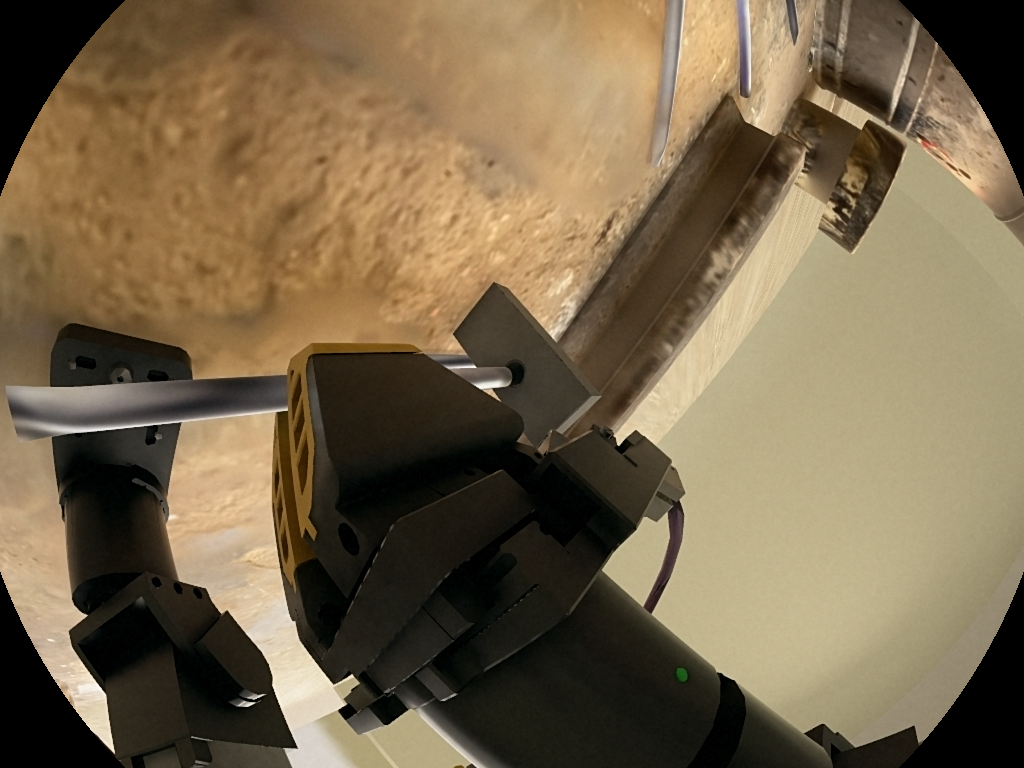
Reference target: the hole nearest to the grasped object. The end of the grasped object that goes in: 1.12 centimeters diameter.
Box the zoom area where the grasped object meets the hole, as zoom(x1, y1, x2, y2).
zoom(440, 330, 540, 430)
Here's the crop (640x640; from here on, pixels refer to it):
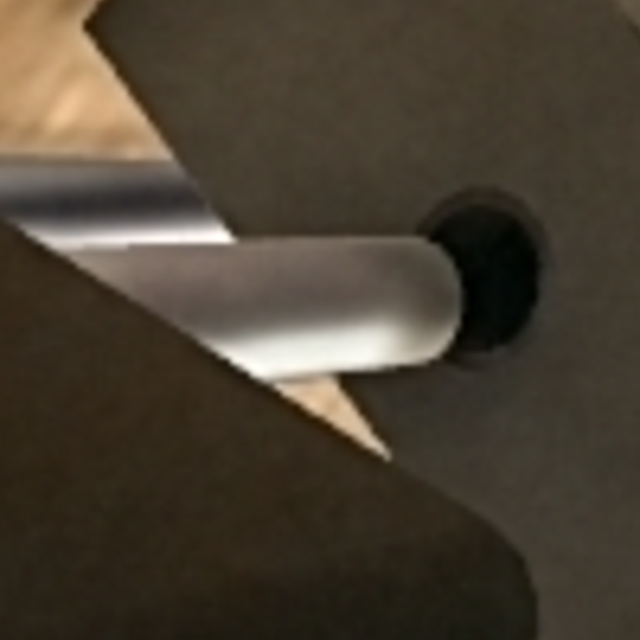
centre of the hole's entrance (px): [477, 278]
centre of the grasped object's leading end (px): [408, 299]
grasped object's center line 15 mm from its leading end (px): [310, 306]
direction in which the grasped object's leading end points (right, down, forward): [0.52, -0.05, 0.85]
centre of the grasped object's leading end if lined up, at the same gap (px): [413, 272]
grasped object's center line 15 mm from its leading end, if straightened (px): [305, 290]
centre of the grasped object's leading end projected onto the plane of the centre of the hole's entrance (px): [472, 305]
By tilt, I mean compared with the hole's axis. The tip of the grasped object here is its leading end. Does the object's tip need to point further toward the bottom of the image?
Yes
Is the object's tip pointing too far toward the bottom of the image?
No
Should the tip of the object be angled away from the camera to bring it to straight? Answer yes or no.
no
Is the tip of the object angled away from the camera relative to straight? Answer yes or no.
yes
